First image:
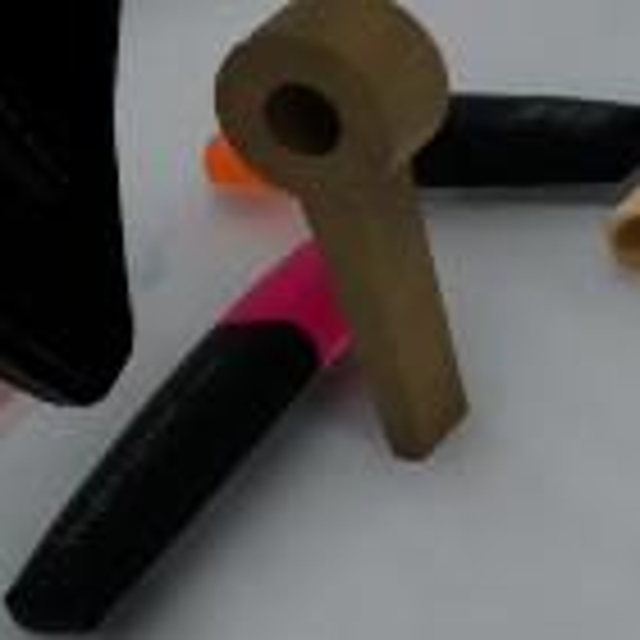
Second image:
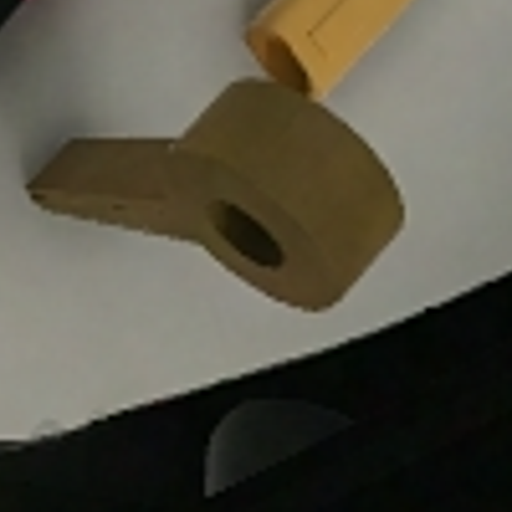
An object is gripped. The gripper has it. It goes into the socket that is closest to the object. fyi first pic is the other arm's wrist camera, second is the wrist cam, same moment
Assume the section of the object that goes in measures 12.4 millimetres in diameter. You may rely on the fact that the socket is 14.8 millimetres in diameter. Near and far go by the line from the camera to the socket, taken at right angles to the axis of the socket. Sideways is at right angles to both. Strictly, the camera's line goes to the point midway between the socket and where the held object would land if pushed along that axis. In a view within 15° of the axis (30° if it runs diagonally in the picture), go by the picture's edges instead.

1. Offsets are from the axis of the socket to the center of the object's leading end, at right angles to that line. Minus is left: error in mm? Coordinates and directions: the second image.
2 mm
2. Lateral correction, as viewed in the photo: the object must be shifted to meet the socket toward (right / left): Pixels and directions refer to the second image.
Left
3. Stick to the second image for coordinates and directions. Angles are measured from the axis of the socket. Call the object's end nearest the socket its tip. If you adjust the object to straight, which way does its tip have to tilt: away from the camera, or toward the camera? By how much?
Toward the camera, 7 degrees
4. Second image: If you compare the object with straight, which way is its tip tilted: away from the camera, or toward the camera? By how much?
Away from the camera, 7 degrees
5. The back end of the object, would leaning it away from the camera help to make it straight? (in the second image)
Yes
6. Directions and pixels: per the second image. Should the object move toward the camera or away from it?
away
